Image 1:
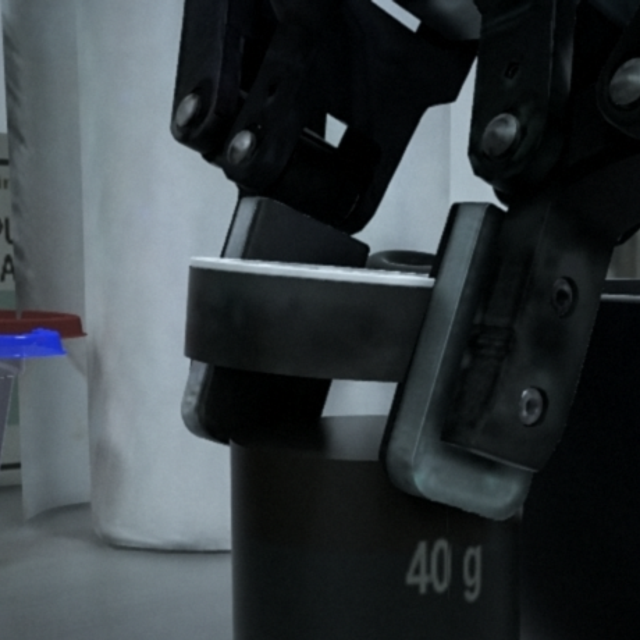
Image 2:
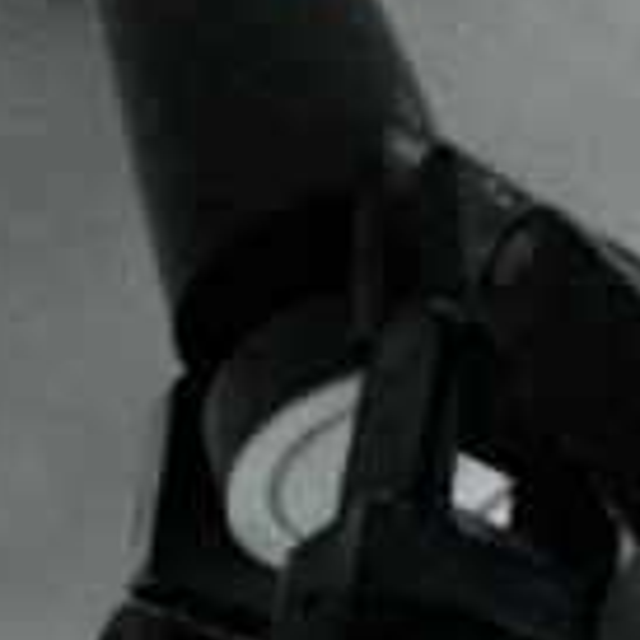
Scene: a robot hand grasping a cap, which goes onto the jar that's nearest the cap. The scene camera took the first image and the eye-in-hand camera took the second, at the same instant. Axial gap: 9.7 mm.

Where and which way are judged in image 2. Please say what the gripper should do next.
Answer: Swing the cap's back end 4° away from the viewer, pivoting on its leading end. Move the cap 1 mm to the left and 6 mm toward the viewer. Then push it straight on.
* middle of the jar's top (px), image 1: [377, 433]
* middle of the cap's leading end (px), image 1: [334, 364]
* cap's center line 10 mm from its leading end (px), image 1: [340, 291]
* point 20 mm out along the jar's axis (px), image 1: [377, 288]
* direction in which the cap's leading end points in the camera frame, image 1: [-0.08, 0.99, 0.11]
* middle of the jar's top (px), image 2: [337, 306]
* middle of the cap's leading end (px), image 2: [371, 393]
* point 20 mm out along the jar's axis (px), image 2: [382, 439]
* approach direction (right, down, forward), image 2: [-0.23, -0.64, 0.73]
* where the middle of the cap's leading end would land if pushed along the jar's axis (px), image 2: [350, 332]
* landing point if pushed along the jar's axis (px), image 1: [334, 434]
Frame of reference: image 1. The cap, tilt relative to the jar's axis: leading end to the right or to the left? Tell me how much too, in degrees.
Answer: left, 4°
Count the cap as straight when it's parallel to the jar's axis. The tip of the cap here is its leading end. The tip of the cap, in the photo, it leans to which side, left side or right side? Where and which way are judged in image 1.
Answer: left
